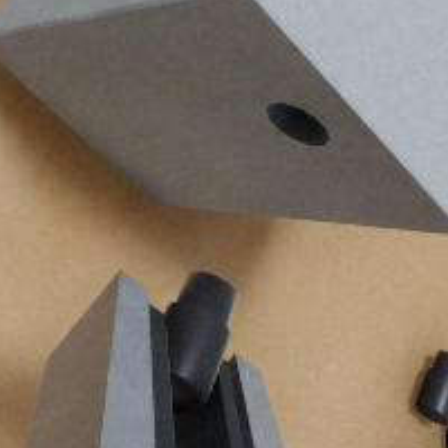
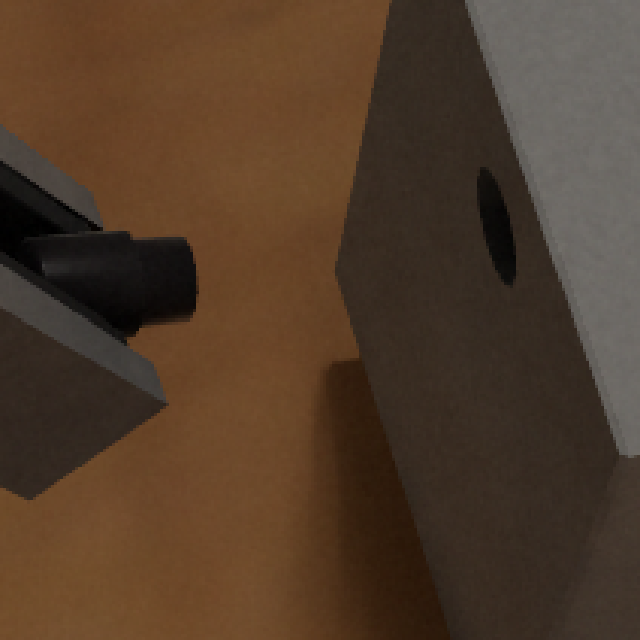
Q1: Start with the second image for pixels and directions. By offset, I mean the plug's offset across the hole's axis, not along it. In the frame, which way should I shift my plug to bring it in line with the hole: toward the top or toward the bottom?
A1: bottom
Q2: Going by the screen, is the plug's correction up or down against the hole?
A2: The correction is down on the screen.
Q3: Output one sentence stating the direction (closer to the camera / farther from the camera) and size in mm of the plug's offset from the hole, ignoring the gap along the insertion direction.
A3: The plug is 0.8 mm closer to the camera.
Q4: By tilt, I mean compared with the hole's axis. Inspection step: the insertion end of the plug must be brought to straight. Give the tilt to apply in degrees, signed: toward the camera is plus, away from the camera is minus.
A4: 10°
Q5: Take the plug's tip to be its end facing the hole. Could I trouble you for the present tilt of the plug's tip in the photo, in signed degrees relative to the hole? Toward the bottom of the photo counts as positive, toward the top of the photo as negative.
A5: +8°
